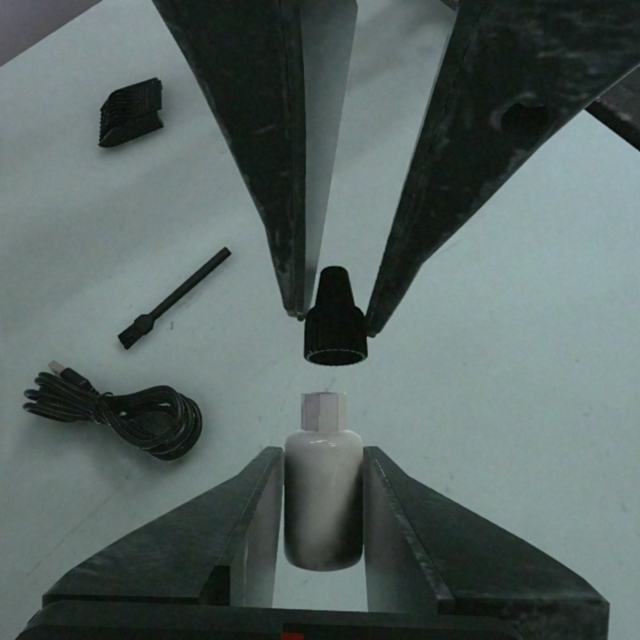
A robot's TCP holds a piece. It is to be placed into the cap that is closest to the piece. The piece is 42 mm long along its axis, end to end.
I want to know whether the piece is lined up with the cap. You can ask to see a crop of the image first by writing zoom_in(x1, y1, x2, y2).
zoom_in(190, 280, 450, 540)
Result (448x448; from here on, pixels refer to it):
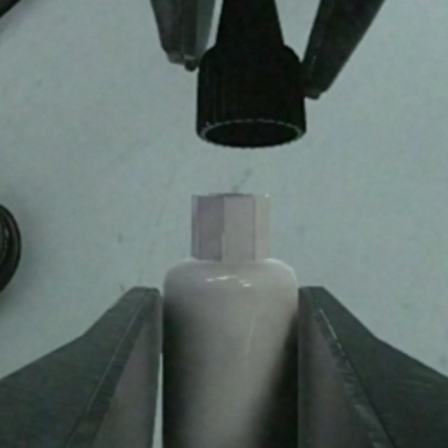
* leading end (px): (230, 194)
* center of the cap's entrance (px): (251, 135)
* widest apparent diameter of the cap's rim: 93 px
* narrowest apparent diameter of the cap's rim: 26 px
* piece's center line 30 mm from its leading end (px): (229, 399)
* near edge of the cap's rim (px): (251, 121)
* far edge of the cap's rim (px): (250, 147)
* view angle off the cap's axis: 74°
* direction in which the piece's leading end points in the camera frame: [0.00, -1.00, 0.09]
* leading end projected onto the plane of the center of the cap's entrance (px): (230, 152)
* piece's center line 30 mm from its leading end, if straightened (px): (232, 407)
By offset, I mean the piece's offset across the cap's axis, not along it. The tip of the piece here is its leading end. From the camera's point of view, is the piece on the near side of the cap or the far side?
The far side.
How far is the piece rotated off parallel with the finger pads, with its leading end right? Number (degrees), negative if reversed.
-1
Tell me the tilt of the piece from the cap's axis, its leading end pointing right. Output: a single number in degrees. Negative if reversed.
+1
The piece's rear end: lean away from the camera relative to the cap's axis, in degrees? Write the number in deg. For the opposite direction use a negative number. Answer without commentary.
+15
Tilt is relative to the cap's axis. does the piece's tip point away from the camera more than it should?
no
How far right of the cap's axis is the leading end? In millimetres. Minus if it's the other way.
-3.2
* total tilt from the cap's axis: 15°
